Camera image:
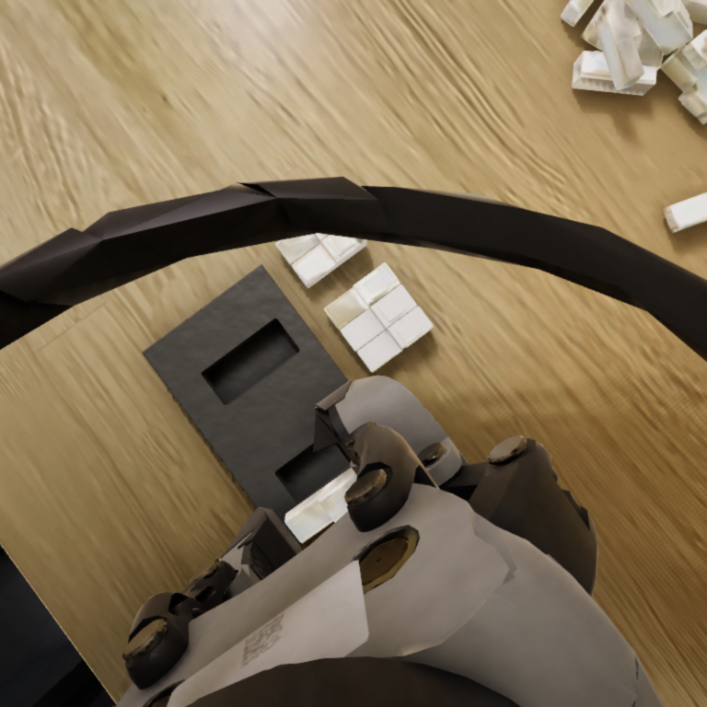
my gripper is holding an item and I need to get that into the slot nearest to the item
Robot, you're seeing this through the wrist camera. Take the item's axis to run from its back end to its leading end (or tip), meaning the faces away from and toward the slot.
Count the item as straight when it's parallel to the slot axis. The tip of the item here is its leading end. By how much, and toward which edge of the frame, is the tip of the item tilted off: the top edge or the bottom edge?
9.7° toward the top edge

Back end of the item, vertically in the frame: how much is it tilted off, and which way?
9.7°, down

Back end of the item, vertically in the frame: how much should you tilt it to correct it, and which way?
9.7°, up

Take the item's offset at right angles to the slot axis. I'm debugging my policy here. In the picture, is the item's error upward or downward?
Downward

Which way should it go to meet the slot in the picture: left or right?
Left

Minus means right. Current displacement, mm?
-1.1 mm

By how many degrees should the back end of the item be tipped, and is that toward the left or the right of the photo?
3.2°, toward the left.

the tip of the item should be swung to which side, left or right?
right
